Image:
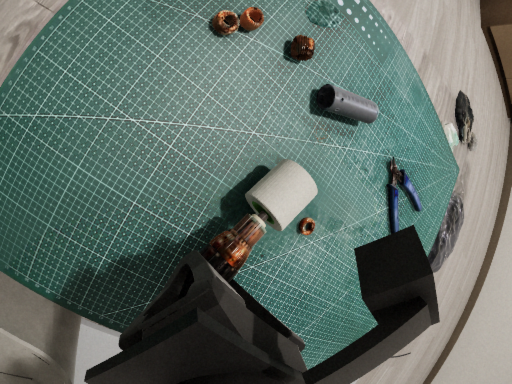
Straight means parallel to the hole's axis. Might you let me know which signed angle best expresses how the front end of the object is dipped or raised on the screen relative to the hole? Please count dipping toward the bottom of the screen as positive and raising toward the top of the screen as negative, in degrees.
-2°
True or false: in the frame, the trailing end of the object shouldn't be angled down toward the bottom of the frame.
True
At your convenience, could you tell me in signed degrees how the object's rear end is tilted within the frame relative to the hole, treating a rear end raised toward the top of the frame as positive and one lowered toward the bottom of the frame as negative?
-2°
